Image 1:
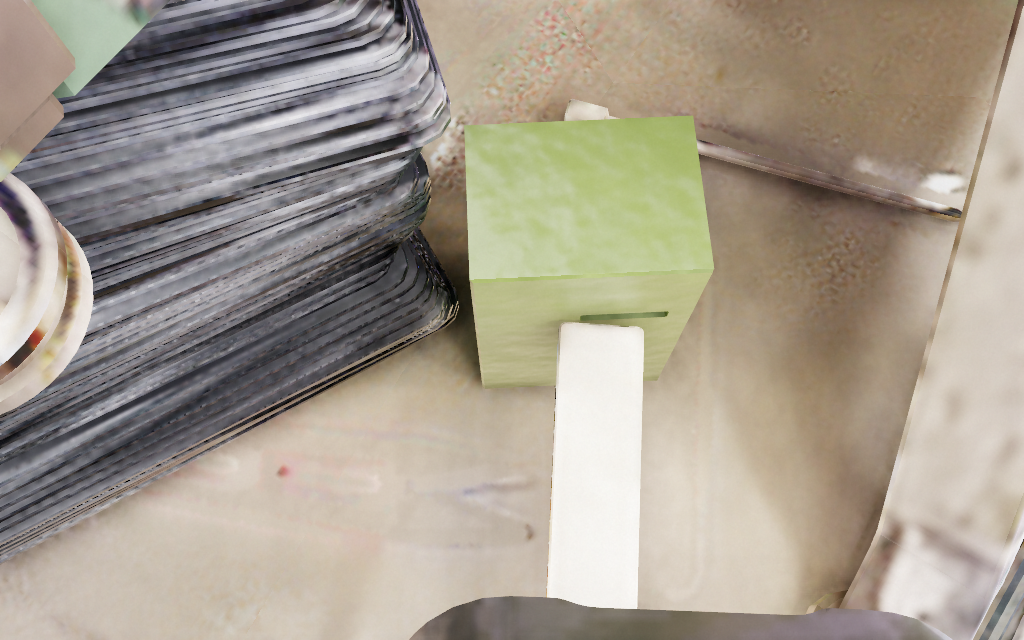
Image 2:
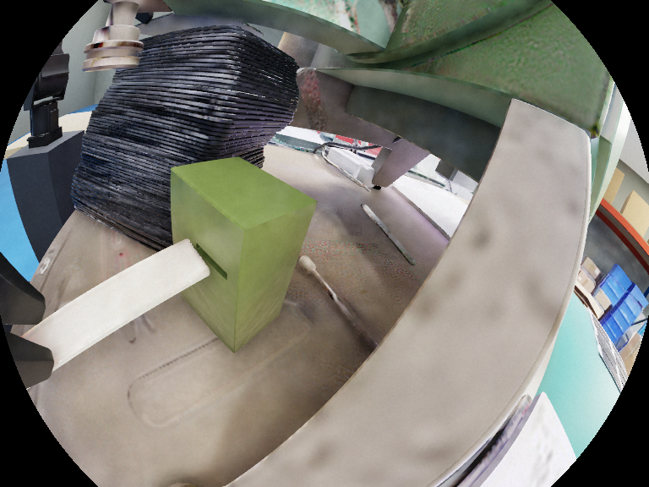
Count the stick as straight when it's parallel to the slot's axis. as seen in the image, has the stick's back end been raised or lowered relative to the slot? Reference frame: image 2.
it's been lowered.

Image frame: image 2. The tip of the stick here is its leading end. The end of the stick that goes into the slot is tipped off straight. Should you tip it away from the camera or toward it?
away

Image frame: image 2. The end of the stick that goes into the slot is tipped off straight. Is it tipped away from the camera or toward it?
toward

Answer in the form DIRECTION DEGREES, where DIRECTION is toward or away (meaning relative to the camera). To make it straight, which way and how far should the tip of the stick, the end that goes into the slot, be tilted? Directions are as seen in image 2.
away 11

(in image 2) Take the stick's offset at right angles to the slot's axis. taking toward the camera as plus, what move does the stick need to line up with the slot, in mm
+3.5 mm

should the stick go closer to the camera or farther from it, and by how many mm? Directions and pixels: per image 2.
closer to the camera, 3.5 mm

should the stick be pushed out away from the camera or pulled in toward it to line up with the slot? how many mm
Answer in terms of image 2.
pulled in toward the camera, 3.5 mm

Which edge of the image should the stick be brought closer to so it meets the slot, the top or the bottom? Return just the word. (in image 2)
bottom

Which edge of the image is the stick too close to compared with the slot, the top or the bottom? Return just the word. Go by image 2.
top

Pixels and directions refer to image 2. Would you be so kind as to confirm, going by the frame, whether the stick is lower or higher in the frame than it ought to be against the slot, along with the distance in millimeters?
Higher, 3.5 mm
